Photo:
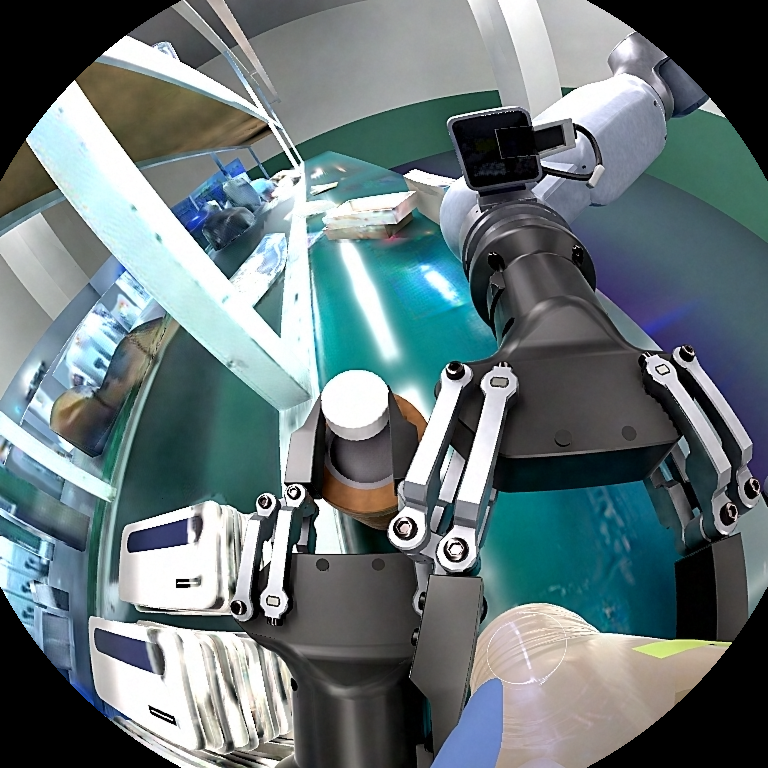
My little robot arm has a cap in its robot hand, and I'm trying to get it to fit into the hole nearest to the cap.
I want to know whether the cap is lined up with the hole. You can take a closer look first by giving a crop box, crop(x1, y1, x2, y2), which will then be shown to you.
crop(260, 290, 460, 490)
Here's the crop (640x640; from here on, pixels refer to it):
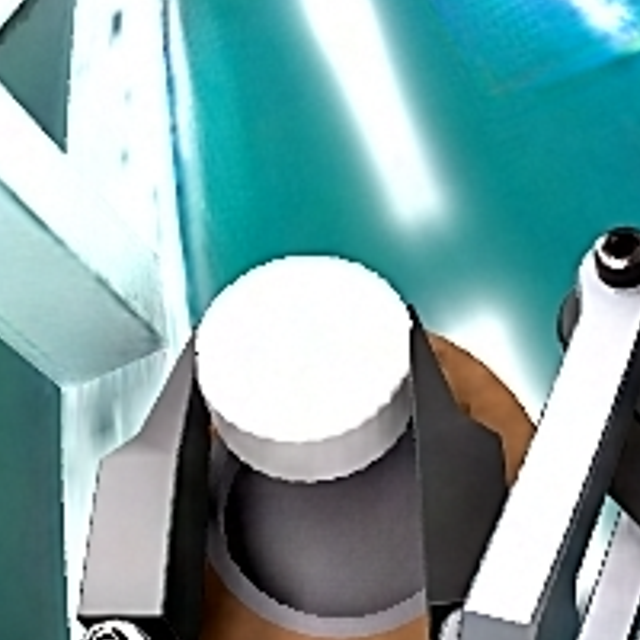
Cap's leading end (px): [312, 387]
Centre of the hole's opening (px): [340, 496]
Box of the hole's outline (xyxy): [216, 386, 466, 618]
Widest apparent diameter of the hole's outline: 250 px
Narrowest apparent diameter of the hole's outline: 230 px
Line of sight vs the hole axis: 21 degrees
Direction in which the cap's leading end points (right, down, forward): [0.04, 0.59, 0.81]
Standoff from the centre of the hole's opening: 4.1 mm
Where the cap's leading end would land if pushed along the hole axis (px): [314, 398]
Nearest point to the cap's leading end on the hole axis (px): [340, 487]
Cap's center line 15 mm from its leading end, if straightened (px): [307, 345]
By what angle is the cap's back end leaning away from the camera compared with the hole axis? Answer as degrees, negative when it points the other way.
+4
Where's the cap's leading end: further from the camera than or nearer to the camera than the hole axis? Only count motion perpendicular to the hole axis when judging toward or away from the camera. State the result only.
Further
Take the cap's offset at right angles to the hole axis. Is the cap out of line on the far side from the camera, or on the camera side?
On the far side from the camera, 19.4 mm.
